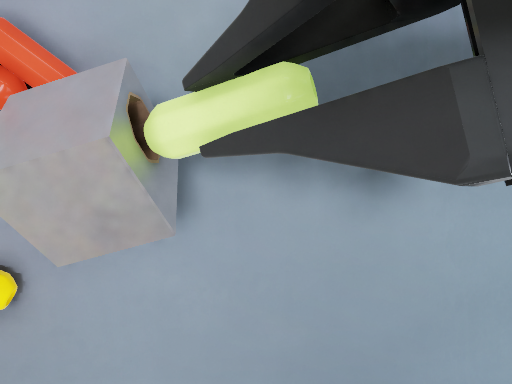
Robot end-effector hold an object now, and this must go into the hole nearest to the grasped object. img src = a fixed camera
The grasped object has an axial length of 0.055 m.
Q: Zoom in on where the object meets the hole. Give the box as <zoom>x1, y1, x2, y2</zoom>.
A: <zoom>90, 0, 360, 270</zoom>
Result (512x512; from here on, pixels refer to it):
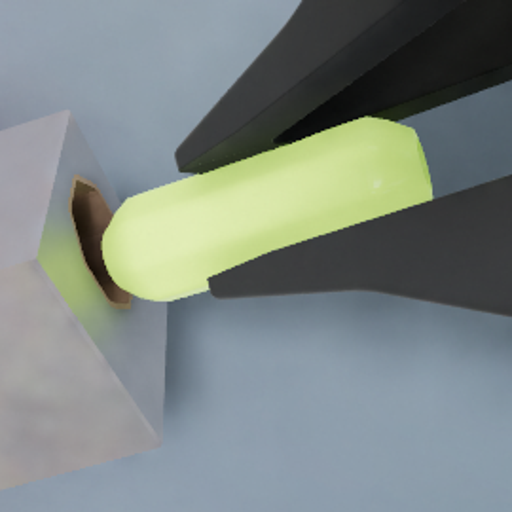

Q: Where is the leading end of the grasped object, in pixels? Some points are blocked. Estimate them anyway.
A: (119, 260)

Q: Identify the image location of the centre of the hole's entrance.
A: (103, 243)

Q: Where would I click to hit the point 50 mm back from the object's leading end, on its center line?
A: (395, 173)

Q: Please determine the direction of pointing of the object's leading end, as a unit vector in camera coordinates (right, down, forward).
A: [-0.93, 0.23, 0.29]

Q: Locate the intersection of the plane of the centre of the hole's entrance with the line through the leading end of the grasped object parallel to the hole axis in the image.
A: (112, 262)

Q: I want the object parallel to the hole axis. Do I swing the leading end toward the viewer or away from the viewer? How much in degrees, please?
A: toward, 10 degrees

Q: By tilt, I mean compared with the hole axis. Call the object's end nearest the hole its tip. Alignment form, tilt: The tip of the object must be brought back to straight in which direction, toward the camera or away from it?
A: The tip must be brought back 10° toward the camera.
